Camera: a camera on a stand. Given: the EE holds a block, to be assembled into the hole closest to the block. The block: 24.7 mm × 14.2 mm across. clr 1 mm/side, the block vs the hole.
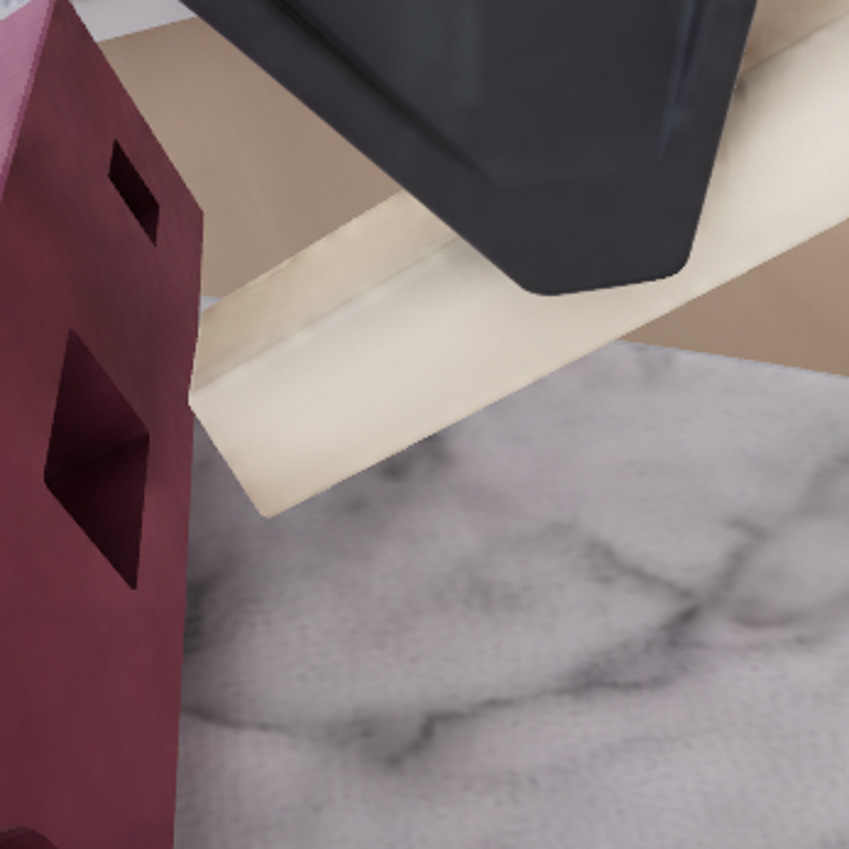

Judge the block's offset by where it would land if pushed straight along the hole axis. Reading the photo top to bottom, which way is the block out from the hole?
Toward the bottom
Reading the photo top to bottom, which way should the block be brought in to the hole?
Toward the top
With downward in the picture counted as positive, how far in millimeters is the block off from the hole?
+1.6 mm
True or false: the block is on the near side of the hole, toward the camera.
False
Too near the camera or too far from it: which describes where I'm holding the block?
Too far from it.
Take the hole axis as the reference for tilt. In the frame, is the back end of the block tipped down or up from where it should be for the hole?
up
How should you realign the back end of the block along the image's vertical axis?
Tilt it down
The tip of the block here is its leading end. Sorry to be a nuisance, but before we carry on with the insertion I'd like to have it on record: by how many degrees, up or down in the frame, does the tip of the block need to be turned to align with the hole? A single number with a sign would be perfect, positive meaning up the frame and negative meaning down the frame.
+4°
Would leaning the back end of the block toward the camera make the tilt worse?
No
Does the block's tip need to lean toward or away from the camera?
It needs to lean away from the camera.
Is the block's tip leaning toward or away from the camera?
It's leaning toward the camera.
